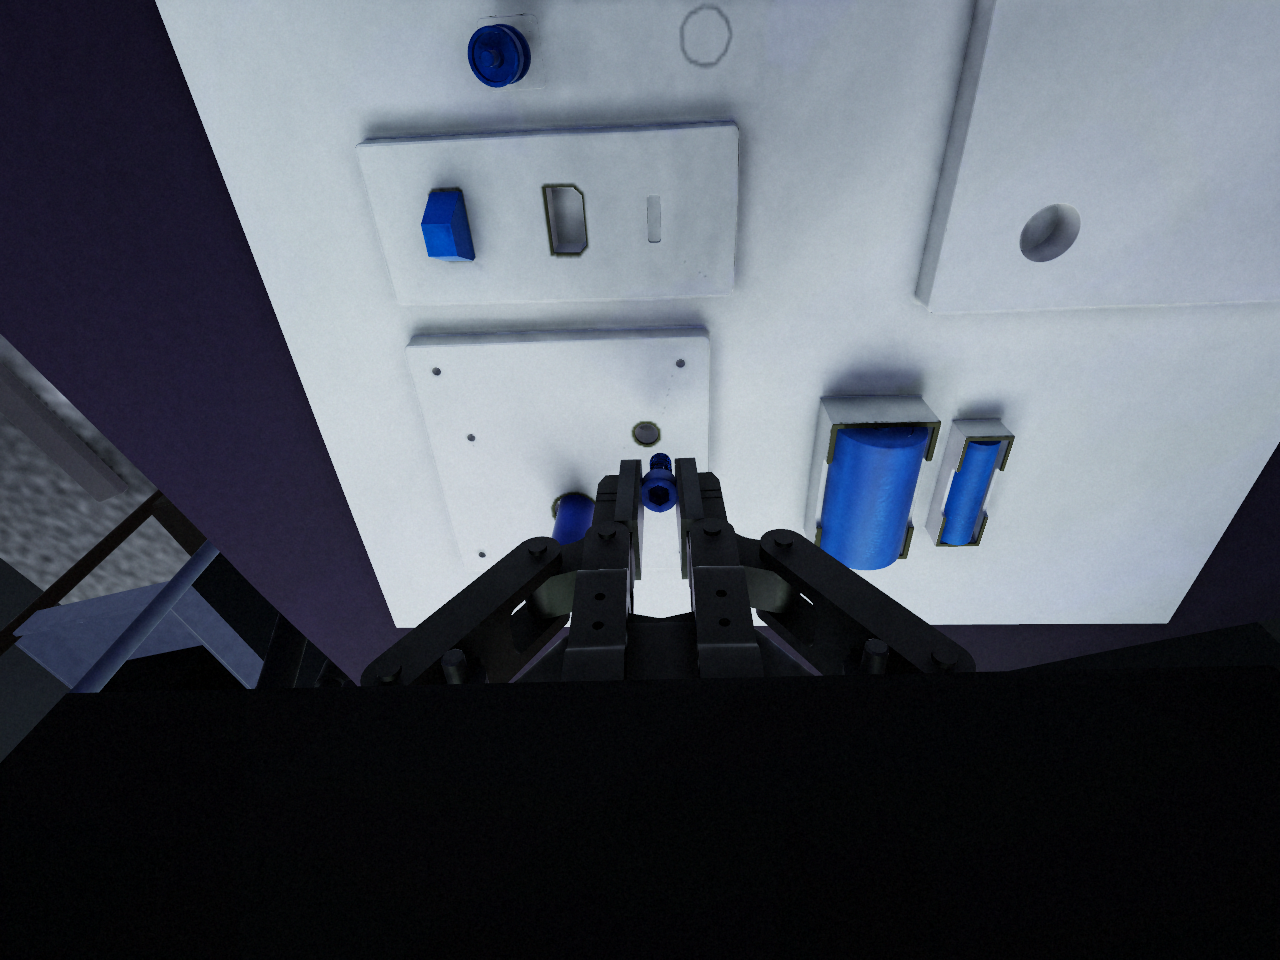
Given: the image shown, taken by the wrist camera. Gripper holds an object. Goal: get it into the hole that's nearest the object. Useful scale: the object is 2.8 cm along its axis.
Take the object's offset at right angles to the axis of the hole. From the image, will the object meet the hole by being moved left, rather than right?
Yes

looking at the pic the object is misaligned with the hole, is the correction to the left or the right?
to the left

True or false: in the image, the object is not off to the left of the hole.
True

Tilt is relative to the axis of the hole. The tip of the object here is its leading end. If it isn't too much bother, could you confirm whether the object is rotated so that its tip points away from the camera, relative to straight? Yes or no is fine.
Yes
